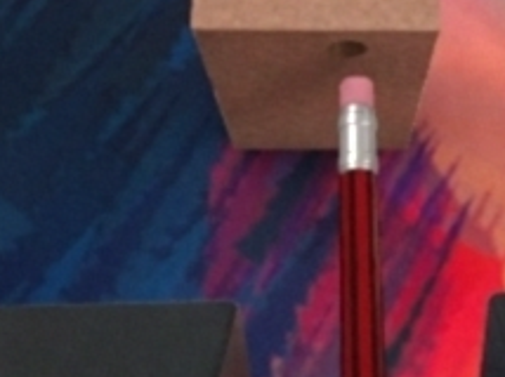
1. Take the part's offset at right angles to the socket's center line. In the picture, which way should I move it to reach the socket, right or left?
left
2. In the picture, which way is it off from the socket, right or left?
right
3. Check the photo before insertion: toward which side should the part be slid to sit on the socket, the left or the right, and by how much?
The left, 2.0 mm
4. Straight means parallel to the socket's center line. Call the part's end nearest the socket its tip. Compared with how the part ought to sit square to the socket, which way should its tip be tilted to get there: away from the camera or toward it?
Toward it
